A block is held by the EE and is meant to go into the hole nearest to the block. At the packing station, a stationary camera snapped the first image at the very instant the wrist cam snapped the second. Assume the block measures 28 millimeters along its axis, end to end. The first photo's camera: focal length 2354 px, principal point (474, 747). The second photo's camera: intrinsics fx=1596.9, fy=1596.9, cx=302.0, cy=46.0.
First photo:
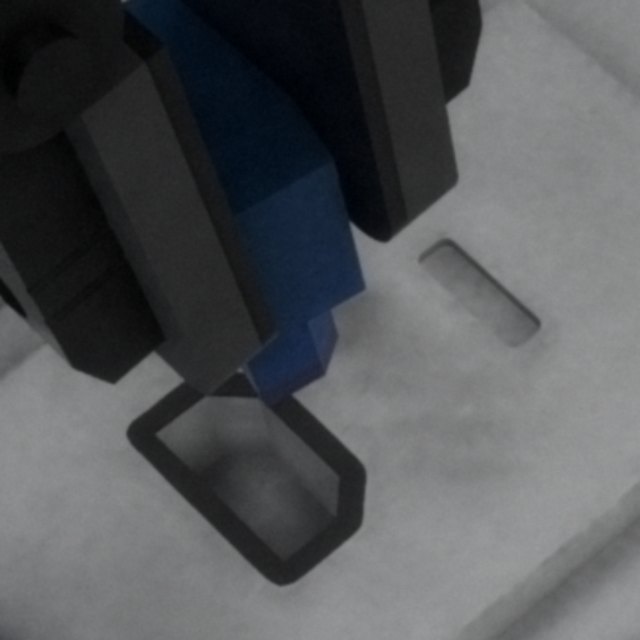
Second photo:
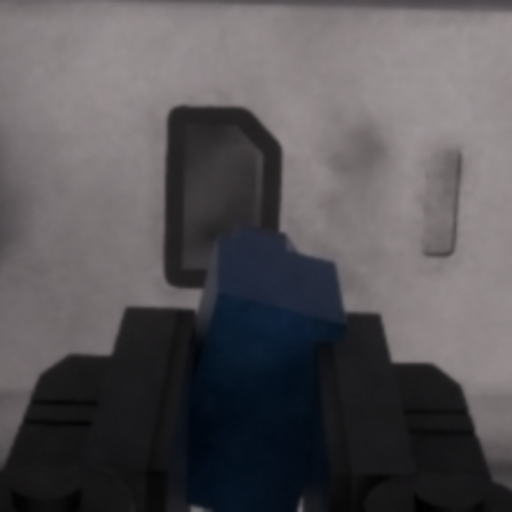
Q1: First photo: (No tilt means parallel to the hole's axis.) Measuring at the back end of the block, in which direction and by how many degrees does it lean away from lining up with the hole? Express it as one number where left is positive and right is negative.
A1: +4°
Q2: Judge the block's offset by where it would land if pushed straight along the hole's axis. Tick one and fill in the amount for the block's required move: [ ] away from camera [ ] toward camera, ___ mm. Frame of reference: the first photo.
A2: Away from camera, 2.1 mm
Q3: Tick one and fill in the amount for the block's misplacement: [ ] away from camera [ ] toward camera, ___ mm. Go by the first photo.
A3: Toward camera, 2.1 mm
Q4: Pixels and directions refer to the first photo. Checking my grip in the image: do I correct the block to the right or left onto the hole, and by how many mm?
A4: Left, 3.6 mm
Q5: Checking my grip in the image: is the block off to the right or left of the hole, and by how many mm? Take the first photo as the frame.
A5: Right, 3.6 mm
